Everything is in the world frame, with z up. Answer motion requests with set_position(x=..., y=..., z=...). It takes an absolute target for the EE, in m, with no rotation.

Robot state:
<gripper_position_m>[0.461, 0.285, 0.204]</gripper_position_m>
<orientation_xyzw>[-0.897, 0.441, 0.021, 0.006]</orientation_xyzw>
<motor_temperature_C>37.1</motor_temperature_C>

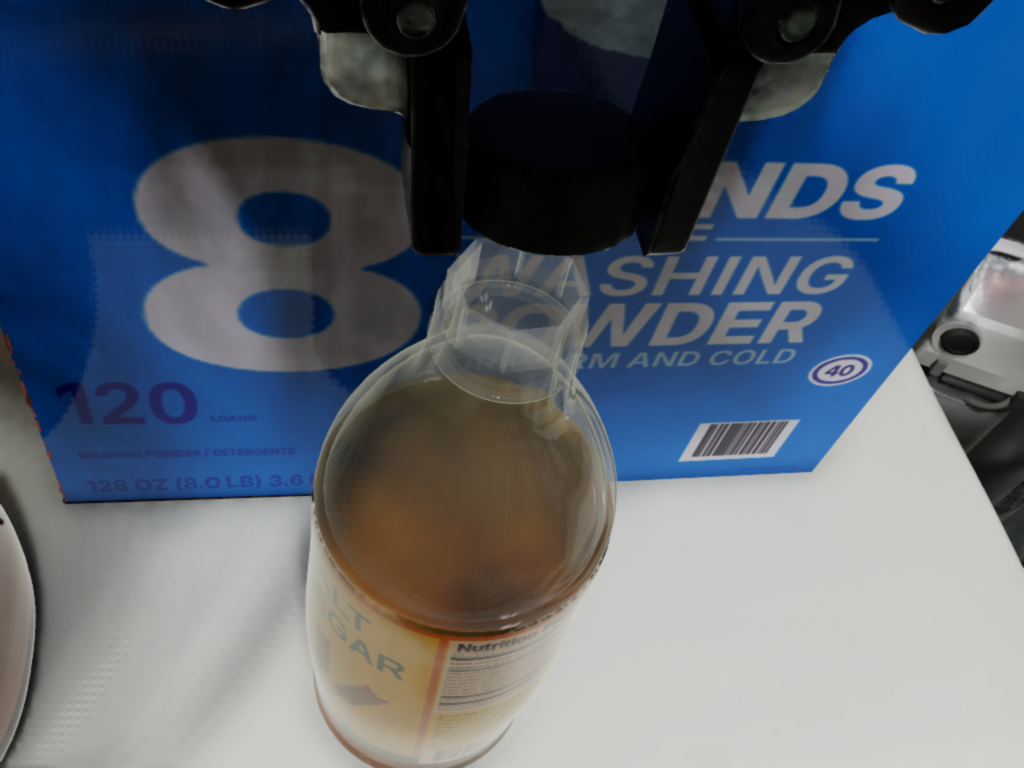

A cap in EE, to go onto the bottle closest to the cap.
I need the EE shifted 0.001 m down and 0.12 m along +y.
set_position(x=0.461, y=0.405, z=0.203)
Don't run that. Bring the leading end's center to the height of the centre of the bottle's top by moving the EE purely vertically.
set_position(x=0.461, y=0.285, z=0.188)
